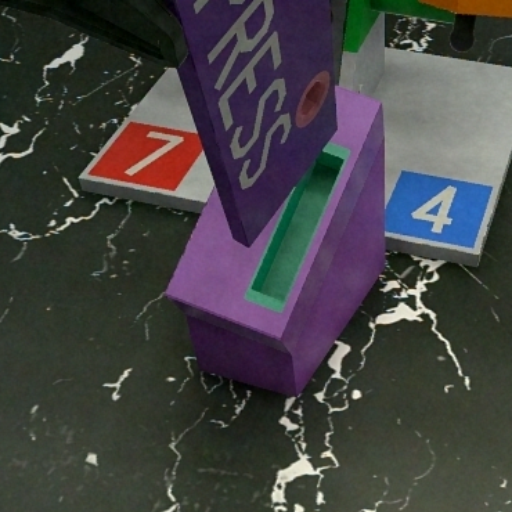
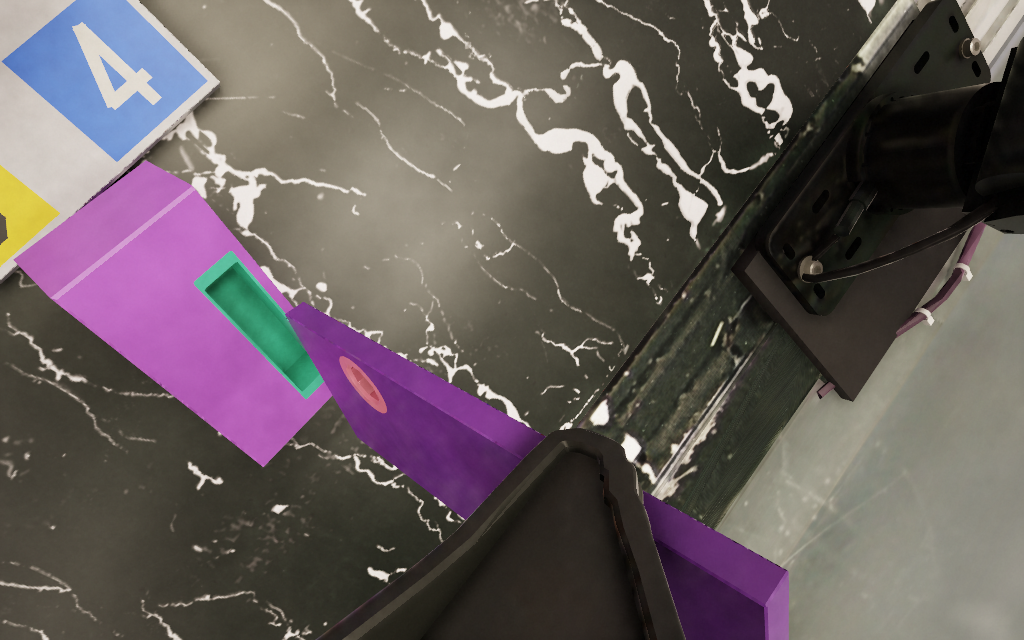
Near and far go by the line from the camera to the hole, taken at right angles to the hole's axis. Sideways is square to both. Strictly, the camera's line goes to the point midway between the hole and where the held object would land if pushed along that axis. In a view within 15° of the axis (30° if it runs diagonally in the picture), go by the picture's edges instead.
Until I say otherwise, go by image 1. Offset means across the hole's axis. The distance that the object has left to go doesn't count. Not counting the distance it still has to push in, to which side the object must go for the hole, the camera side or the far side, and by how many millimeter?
To the camera side, 1.4 mm.

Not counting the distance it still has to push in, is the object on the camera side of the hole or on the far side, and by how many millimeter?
On the far side, 1.4 mm.

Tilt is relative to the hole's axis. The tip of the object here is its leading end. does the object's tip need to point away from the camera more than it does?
yes

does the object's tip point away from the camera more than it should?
no

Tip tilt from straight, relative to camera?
6.5° toward the camera.

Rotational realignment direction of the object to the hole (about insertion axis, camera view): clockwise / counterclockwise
counterclockwise

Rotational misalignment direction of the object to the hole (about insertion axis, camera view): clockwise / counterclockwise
clockwise

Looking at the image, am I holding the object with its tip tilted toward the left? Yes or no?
Yes

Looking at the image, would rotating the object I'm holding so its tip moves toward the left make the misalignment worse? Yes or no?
Yes

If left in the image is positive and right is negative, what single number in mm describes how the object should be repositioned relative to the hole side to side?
+1.2 mm
